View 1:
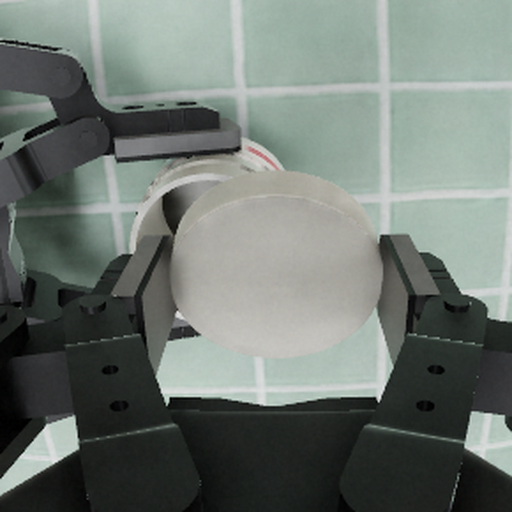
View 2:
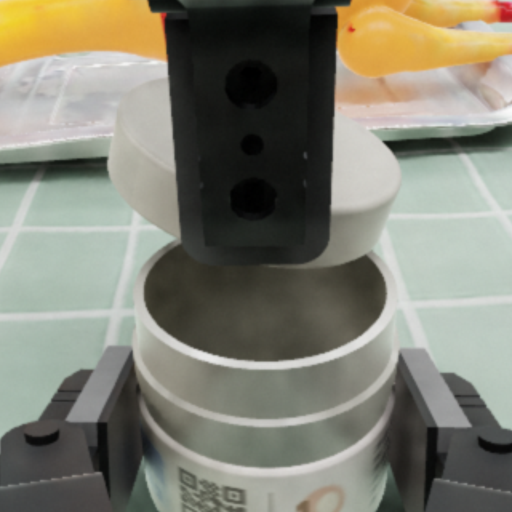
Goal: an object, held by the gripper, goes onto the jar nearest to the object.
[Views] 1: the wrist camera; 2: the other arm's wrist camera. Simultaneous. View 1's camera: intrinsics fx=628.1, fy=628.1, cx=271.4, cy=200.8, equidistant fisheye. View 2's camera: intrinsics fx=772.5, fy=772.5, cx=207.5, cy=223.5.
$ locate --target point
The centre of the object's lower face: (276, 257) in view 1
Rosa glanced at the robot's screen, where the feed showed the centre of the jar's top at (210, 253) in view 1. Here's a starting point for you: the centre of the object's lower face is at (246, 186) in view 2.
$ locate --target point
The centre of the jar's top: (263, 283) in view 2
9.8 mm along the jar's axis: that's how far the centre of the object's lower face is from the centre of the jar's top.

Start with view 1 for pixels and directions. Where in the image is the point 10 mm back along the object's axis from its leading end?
(276, 283)
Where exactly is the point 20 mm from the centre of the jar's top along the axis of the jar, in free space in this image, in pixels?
(203, 285)
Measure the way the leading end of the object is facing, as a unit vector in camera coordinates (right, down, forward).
[0.01, -0.55, 0.83]
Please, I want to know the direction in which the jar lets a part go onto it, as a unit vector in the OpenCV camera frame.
[0.01, -0.31, 0.95]
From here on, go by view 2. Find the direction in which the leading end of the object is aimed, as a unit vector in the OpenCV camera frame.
[-0.22, 0.84, 0.50]
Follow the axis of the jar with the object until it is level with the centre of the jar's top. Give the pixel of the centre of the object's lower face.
(247, 231)
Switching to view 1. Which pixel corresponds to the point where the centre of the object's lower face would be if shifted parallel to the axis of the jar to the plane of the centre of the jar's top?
(276, 243)
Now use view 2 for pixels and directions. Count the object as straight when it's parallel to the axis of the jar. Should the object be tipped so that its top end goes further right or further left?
left
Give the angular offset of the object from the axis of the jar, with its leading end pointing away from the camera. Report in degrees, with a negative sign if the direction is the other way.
0.6
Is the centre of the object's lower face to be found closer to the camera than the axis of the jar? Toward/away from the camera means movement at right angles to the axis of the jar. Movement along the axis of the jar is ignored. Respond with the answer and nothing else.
no
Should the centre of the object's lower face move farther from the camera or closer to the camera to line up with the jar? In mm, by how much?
closer, 18.1 mm
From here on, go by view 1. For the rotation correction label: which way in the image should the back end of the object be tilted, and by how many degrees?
Left, 1.7°
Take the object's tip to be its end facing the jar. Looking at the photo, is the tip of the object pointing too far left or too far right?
It's pointing too far left.
